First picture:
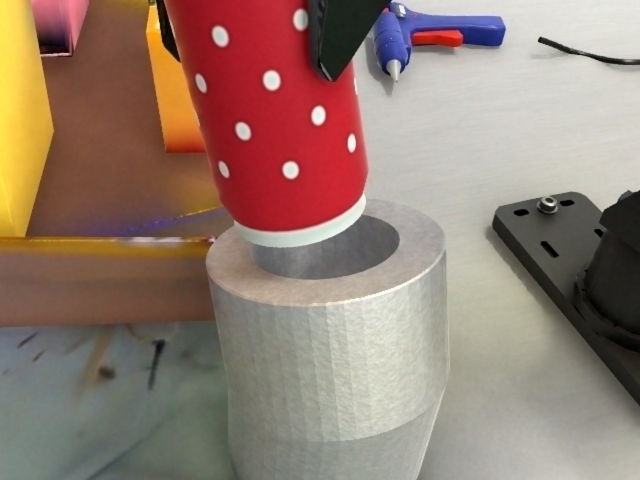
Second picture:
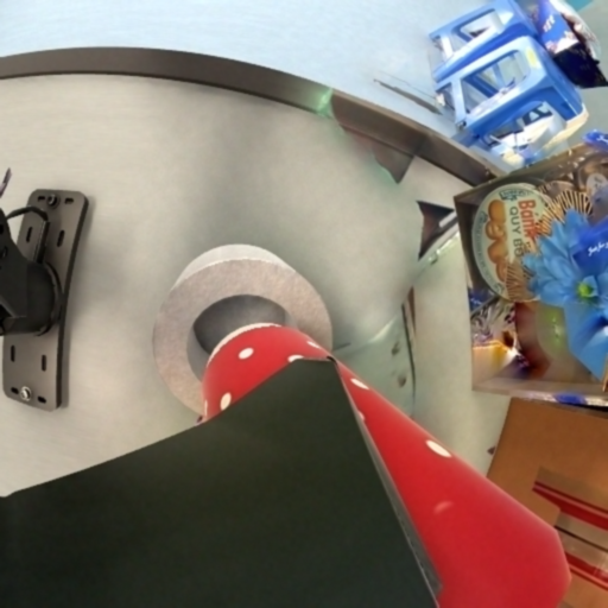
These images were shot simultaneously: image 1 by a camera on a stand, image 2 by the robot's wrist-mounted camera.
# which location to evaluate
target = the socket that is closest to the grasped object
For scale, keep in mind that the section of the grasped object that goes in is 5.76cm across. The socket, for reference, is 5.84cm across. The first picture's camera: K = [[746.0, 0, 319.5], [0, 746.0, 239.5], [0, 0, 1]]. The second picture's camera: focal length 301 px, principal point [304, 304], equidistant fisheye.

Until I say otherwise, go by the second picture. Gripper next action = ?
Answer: Tilt the grasped object's back end 7° left and 2° farther from the camera, pivoting on its leading end. Move the grasped object 4.7 mm left and 7.3 mm closer to the camera. Then slide it straight in.
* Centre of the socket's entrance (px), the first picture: [324, 243]
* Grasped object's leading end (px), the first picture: [299, 210]
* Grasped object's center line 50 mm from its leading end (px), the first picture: [274, 88]
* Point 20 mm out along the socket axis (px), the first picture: [319, 196]
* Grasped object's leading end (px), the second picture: [260, 375]
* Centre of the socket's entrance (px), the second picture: [244, 351]
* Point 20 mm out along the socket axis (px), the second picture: [248, 370]
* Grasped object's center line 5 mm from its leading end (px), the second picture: [262, 380]
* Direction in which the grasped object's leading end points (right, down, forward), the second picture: [-0.38, -0.23, 0.90]
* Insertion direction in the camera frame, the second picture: [-0.26, -0.29, 0.92]
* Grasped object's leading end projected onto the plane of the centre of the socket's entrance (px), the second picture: [256, 361]
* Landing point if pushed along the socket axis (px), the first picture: [303, 242]
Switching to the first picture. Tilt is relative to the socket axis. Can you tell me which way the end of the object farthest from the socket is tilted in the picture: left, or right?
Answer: Left
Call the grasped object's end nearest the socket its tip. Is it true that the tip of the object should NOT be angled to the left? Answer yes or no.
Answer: no
